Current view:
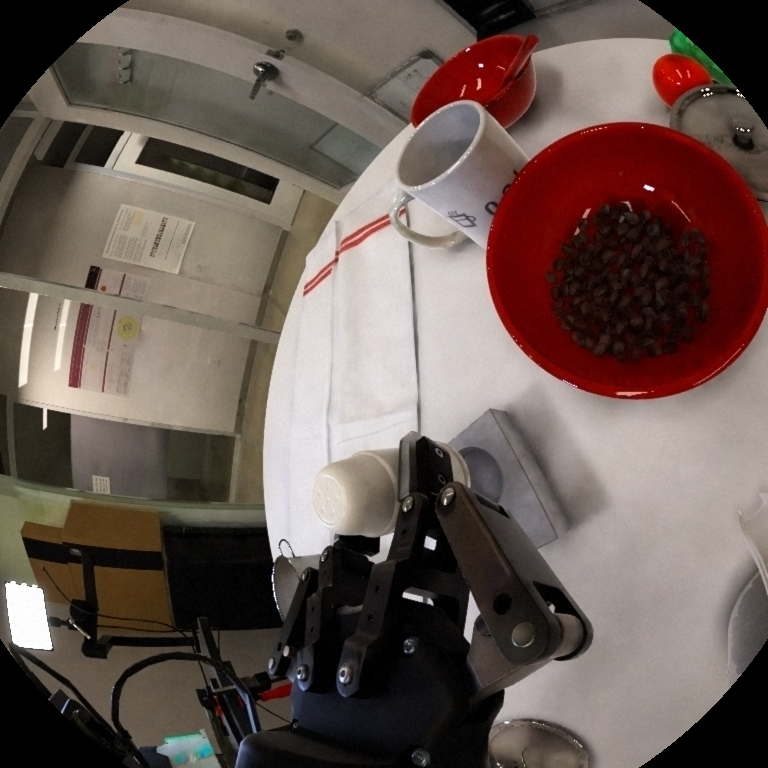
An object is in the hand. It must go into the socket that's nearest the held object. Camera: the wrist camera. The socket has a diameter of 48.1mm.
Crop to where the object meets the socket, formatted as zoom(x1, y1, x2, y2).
zoom(270, 270, 590, 590)
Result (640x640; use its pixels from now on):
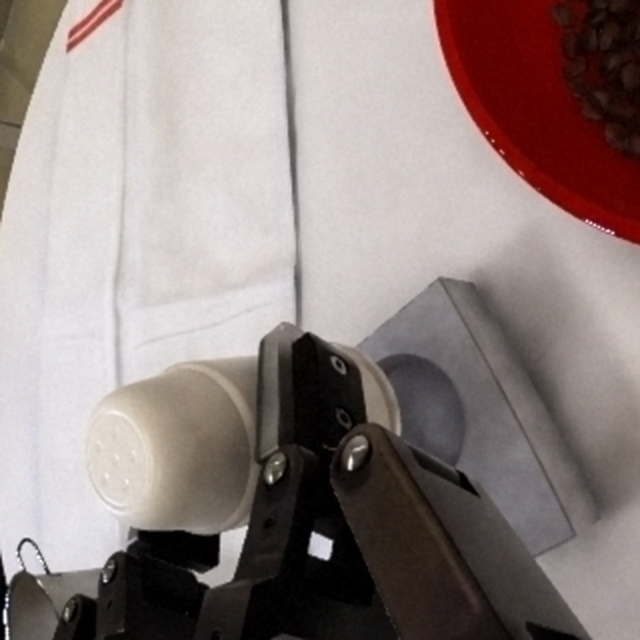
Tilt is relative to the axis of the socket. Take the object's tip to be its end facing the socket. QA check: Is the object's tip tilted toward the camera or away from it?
The tip is tilted 8° away from the camera.
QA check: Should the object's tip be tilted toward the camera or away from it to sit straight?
The tip should be tilted 8° toward the camera.
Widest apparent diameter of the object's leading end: 162 px
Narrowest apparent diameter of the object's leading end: 137 px
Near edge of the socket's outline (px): x=465, y=417
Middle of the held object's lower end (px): x=327, y=423
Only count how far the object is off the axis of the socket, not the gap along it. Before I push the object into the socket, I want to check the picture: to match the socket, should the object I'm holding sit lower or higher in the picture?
lower
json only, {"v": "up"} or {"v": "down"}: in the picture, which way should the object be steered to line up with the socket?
{"v": "down"}
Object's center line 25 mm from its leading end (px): x=271, y=434
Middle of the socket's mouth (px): x=402, y=425
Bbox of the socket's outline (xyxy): [346, 353, 465, 496]
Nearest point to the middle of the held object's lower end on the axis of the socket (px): x=314, y=436
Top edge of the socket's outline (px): x=394, y=354
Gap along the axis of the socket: 4.3 cm
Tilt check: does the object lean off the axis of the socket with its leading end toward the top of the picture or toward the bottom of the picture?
Up
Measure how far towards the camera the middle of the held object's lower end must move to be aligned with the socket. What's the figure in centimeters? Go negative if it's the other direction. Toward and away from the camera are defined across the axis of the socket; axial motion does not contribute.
-0.5
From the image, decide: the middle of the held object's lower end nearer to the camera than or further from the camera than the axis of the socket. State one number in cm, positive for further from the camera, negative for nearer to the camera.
-0.5
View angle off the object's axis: 34 deg
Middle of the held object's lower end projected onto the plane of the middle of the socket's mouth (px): x=414, y=413
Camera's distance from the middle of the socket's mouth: 21.5 cm
